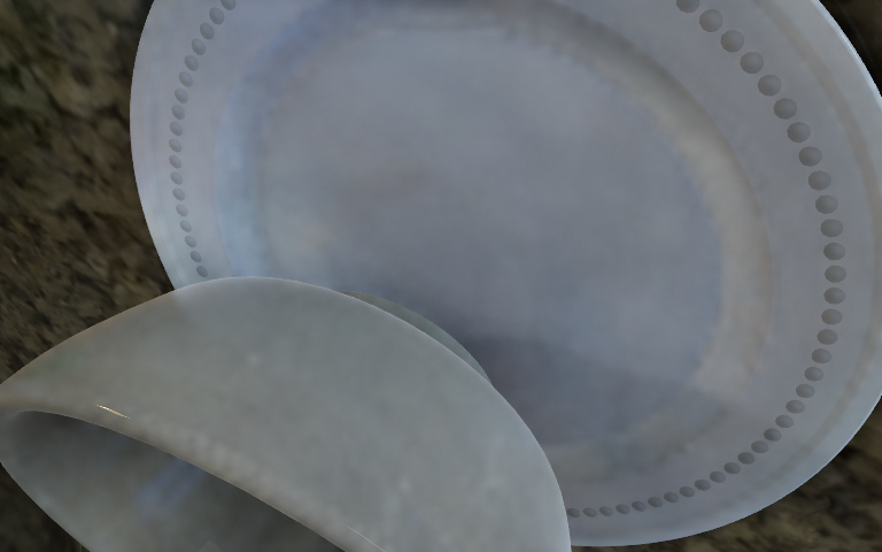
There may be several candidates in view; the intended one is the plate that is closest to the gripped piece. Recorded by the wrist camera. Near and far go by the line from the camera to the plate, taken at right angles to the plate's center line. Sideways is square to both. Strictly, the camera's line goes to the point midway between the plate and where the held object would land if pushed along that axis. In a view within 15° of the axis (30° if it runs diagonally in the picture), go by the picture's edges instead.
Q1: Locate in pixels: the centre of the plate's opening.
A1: (472, 281)
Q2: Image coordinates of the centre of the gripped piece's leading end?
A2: (391, 375)
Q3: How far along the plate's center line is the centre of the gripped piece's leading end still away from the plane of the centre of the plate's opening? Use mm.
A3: 11.0 mm
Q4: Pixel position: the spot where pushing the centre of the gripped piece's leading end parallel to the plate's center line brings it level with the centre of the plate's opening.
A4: (408, 348)
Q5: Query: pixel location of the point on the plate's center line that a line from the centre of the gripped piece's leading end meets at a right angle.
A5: (455, 307)
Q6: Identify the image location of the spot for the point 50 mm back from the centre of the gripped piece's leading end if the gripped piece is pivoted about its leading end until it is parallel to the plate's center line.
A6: (289, 531)
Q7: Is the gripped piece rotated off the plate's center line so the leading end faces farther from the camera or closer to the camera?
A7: Closer
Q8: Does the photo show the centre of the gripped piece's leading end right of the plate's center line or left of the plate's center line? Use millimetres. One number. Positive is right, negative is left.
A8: -4.4
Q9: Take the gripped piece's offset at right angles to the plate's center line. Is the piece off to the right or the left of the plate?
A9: It's off to the left.
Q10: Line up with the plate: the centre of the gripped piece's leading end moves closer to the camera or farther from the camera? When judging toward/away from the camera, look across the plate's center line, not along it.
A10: Closer
